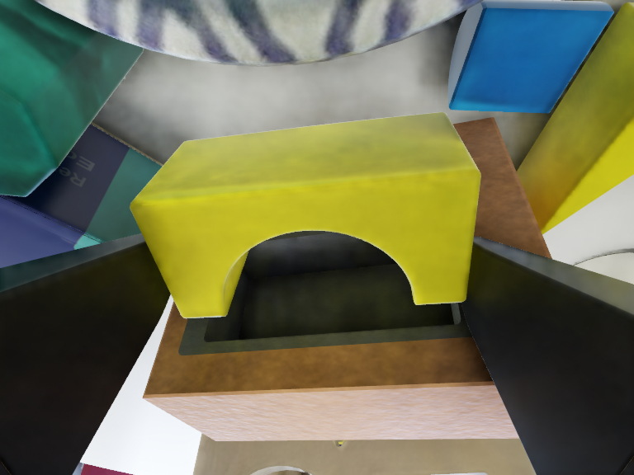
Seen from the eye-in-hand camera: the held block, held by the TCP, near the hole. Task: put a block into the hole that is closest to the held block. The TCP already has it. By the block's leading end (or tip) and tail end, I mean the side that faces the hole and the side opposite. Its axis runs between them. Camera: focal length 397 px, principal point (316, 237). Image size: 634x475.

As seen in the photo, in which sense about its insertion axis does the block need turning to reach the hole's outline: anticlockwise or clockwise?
clockwise
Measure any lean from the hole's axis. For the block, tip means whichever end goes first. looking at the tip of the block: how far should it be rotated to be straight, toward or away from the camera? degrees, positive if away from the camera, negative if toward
+11.1°
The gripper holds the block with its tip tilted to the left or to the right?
The tip is tilted to the left.
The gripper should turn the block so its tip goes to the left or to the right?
So the tip goes to the right.
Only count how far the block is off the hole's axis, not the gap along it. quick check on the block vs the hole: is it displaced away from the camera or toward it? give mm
toward the camera, 2.6 mm
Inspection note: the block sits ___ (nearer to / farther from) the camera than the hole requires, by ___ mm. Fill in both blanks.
Nearer to, 2.6 mm
